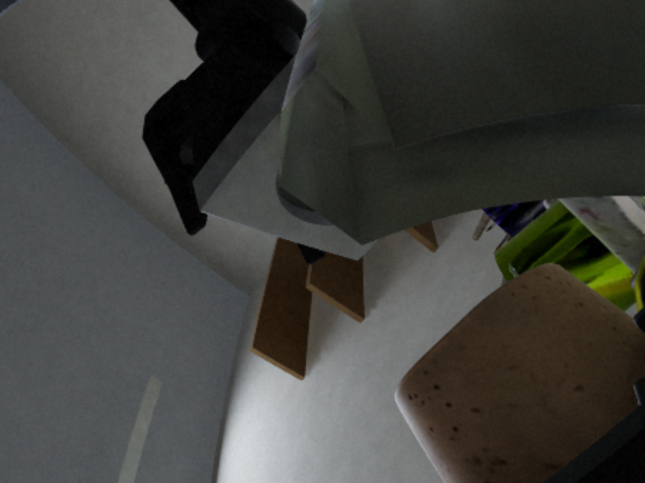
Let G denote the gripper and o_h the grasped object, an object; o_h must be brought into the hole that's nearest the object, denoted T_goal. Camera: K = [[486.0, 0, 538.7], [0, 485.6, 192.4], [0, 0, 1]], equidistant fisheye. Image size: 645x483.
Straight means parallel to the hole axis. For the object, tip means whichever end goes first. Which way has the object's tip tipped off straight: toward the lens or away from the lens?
Toward the lens, by 6°.
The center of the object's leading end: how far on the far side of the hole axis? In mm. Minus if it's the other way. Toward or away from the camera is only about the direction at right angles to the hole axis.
-14.5
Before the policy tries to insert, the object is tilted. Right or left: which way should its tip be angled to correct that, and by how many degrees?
Right, 6 degrees
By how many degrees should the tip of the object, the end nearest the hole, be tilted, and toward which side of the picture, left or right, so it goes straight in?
6° to the right
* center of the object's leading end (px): [478, 332]
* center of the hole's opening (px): [360, 164]
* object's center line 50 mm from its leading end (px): [573, 434]
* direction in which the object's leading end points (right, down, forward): [-0.68, -0.67, 0.31]
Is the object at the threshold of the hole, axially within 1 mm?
no
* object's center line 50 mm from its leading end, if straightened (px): [562, 443]
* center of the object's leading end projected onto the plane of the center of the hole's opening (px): [355, 144]
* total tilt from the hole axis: 8°
